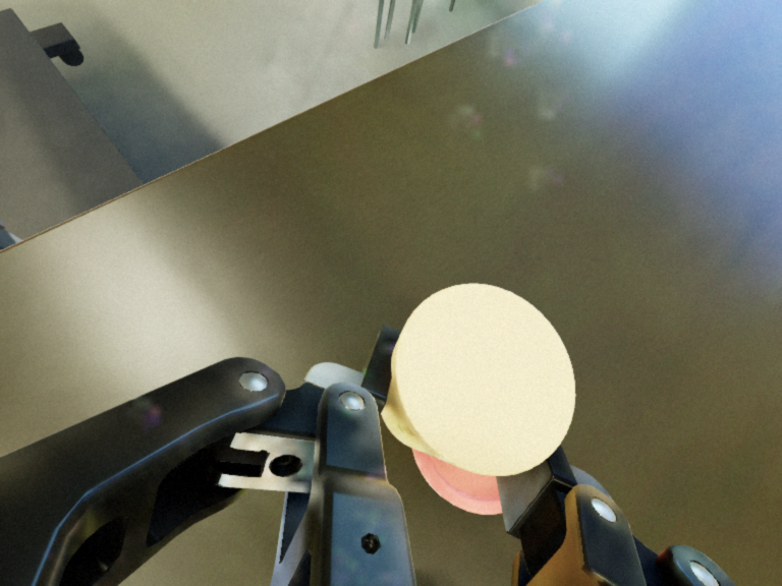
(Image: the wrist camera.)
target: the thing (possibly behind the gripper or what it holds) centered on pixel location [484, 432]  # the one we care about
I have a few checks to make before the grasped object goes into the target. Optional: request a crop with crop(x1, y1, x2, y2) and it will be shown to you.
crop(220, 126, 680, 586)
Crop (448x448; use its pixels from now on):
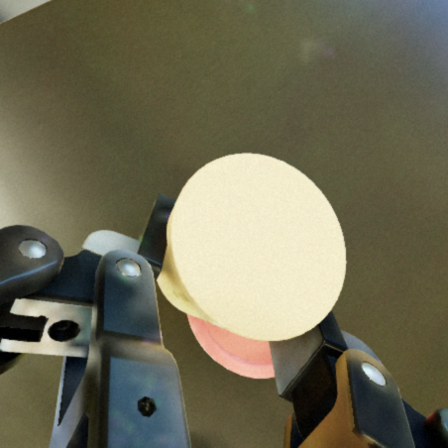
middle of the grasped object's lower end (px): (202, 263)
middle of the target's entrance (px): (257, 298)
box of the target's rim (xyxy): [199, 238, 312, 365]
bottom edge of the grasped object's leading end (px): (209, 317)
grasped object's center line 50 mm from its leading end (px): (258, 239)
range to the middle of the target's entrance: 15.1 cm
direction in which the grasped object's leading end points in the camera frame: [-0.19, 0.38, 0.91]
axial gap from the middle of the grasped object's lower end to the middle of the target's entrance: 3.1 mm
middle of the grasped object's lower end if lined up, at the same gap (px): (260, 298)
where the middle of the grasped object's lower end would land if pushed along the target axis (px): (200, 263)
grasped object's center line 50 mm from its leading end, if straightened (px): (253, 248)

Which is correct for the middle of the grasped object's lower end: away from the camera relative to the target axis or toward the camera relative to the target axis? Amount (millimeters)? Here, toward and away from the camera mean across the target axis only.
toward, 21.2 mm

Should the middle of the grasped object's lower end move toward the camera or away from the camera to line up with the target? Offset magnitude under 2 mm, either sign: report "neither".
away

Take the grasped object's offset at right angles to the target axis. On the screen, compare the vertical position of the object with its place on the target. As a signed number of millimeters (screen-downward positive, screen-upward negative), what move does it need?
+14.4 mm

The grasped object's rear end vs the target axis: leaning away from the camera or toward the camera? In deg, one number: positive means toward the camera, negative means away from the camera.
-2

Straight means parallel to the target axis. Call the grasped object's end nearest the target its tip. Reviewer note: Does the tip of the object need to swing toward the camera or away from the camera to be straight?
The tip needs to swing 2° away from the camera.

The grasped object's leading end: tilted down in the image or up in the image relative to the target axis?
down
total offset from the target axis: 25.6 mm
